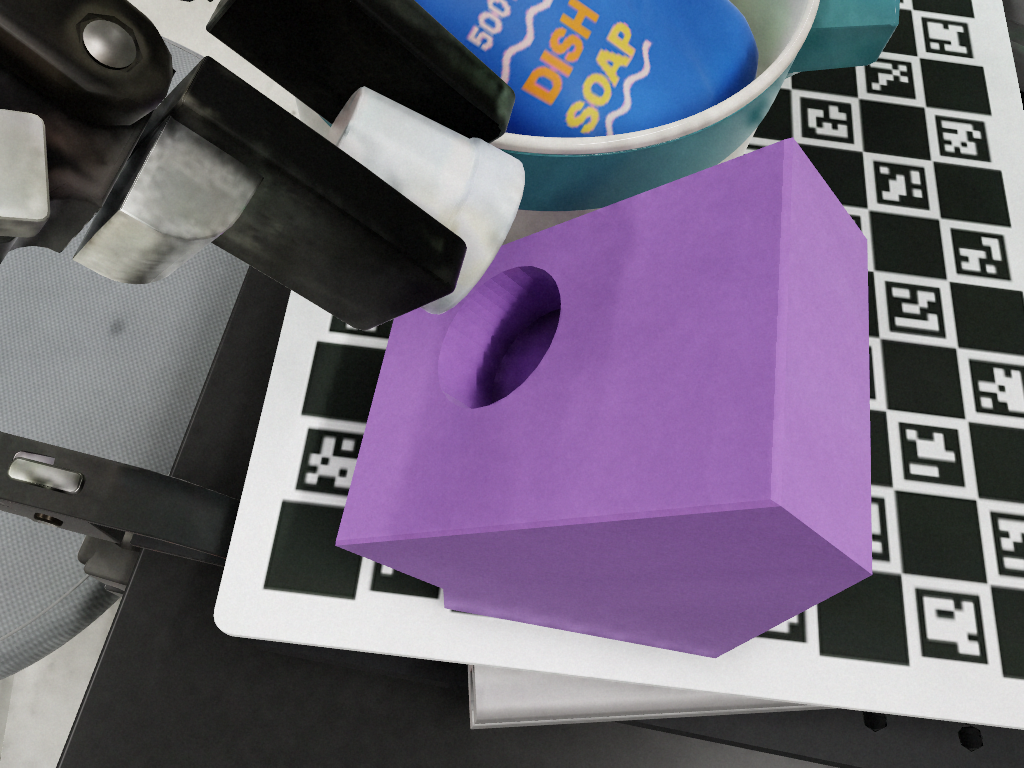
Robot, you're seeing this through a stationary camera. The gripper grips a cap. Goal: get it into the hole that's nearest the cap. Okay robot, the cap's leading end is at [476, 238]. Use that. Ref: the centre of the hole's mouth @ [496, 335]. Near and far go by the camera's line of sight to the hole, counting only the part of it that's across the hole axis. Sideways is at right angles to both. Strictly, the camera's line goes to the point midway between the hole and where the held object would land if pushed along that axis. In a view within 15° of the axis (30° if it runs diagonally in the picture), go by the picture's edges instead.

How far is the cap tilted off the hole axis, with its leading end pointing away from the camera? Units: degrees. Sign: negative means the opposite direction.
-15
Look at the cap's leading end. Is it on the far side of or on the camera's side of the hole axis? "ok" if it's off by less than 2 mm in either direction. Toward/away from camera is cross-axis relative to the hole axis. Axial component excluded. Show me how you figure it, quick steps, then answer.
Leading end at [476, 238], hole at [496, 335]
Gap along the axis ≈ 21.4 mm
Pushed straight in, it lands at [567, 310]
Its miss has a component of 42.3 px towards the camera
Scale that way ≈ 3.76 px/mm
Offset = 42.3 / 3.76 = 11.2 mm
Answer: Camera's side
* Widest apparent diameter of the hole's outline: 162 px
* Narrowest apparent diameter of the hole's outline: 96 px
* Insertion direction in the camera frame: [0.65, 0.43, 0.63]
